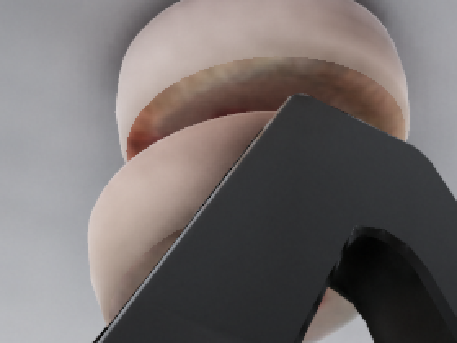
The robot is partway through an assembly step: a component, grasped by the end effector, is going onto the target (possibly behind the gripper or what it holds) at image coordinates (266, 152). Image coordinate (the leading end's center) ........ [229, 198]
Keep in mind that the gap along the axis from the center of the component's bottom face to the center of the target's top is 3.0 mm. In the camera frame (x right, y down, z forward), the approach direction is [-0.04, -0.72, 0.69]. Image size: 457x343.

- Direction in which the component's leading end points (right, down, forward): [-0.21, -0.68, 0.70]
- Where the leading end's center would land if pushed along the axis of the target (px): [226, 171]
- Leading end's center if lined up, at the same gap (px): [269, 179]
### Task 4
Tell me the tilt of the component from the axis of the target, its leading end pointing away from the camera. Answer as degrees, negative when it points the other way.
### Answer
1
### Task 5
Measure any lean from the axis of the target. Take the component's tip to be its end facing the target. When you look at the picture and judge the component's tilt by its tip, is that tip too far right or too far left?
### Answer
The tip is too far left.
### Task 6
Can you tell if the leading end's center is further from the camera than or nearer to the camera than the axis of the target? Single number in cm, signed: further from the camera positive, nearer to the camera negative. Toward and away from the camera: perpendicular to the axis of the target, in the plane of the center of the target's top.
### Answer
0.24
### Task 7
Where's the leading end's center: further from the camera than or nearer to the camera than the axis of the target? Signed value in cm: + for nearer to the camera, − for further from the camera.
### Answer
-0.24
